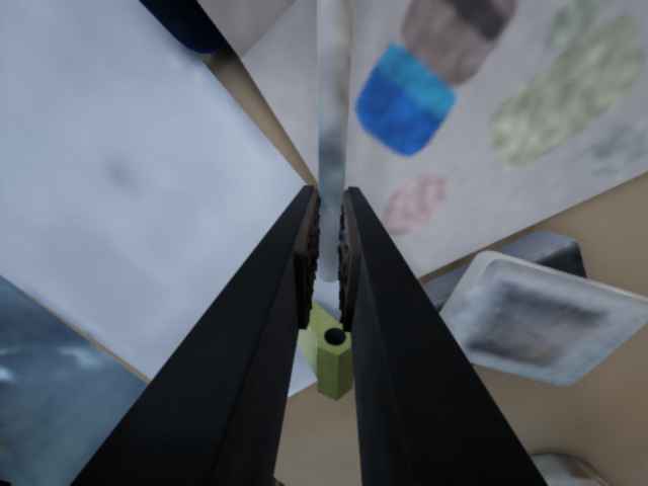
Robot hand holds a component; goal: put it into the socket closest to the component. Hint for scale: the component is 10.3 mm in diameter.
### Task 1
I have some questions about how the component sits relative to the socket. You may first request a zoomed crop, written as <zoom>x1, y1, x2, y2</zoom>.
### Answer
<zoom>270, 190, 450, 370</zoom>
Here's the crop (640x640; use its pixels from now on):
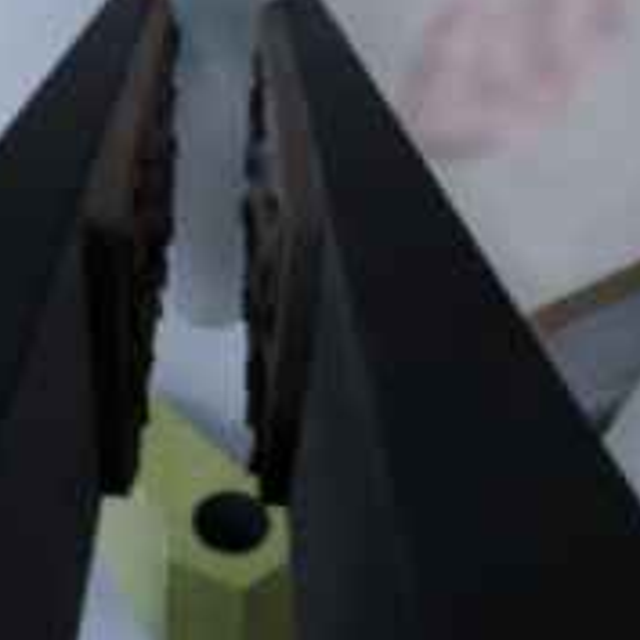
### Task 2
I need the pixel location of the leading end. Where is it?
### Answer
(211, 315)
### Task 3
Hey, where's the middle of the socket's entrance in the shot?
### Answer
(231, 520)
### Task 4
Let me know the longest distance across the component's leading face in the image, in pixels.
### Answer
72
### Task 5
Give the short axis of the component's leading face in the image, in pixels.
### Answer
40
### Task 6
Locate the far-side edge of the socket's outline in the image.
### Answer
(231, 492)
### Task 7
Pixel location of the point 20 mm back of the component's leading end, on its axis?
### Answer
(215, 170)
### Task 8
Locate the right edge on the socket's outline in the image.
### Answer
(269, 522)
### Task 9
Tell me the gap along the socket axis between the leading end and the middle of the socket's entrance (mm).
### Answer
35
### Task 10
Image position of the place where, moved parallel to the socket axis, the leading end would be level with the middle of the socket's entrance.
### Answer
(209, 520)
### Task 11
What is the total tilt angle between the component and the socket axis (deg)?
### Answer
2
